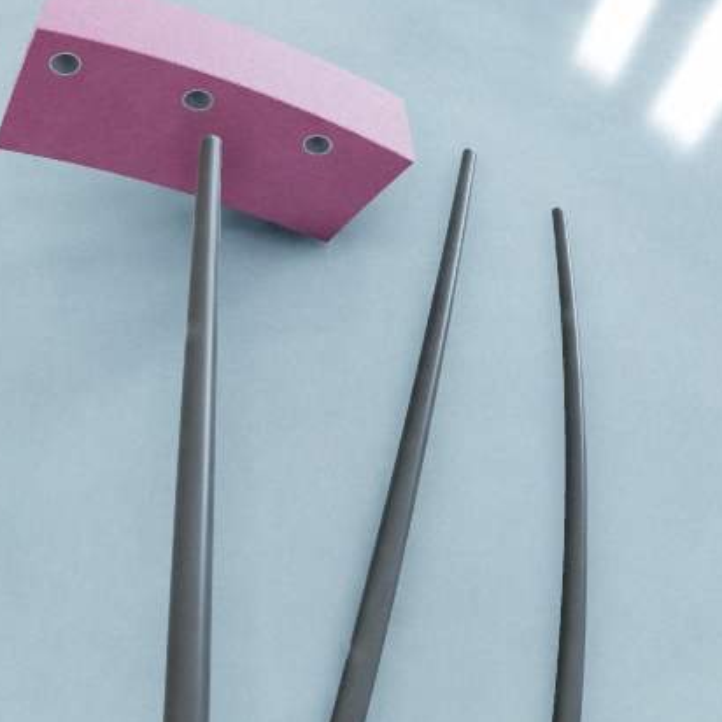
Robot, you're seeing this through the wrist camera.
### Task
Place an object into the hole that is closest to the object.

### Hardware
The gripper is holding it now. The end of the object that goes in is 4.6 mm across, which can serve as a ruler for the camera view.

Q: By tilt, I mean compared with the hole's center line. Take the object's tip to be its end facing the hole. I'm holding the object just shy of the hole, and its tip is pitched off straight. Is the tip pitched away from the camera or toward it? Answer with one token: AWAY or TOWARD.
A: AWAY

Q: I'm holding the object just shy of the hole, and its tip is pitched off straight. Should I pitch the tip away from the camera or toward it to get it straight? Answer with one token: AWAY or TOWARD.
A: TOWARD

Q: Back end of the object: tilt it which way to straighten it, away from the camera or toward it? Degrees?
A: Away from the camera, 4.2°

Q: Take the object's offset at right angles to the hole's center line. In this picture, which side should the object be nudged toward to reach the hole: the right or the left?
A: It should be nudged toward the left.

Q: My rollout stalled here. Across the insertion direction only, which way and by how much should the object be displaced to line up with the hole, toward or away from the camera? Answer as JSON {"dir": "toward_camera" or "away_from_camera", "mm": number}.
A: {"dir": "toward_camera", "mm": 2.6}
